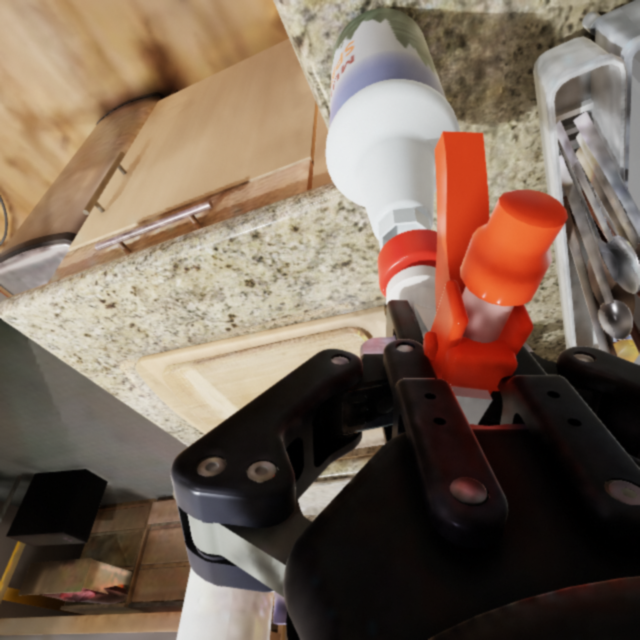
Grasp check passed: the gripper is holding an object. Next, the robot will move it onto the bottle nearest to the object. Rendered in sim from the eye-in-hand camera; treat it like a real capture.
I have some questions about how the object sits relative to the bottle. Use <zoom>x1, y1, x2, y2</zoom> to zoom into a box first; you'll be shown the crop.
<zoom>200, 70, 540, 410</zoom>
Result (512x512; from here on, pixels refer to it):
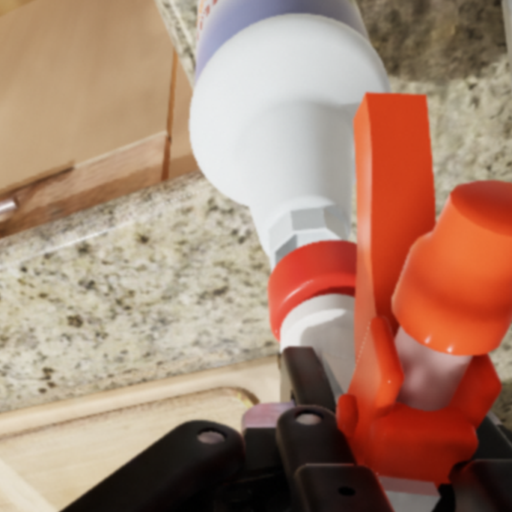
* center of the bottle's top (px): (309, 260)
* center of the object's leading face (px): (325, 286)
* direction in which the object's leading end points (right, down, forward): [0.03, -0.75, 0.66]
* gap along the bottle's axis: 33 mm
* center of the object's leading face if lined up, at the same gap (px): (319, 330)
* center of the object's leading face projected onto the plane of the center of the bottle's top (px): (313, 216)
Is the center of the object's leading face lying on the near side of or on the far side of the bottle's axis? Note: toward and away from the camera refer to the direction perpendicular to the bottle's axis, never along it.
near side
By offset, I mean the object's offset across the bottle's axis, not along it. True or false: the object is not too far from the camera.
True
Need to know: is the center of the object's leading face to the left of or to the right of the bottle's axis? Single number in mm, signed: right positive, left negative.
4
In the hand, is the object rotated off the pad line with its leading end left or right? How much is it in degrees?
1° right
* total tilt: 1°
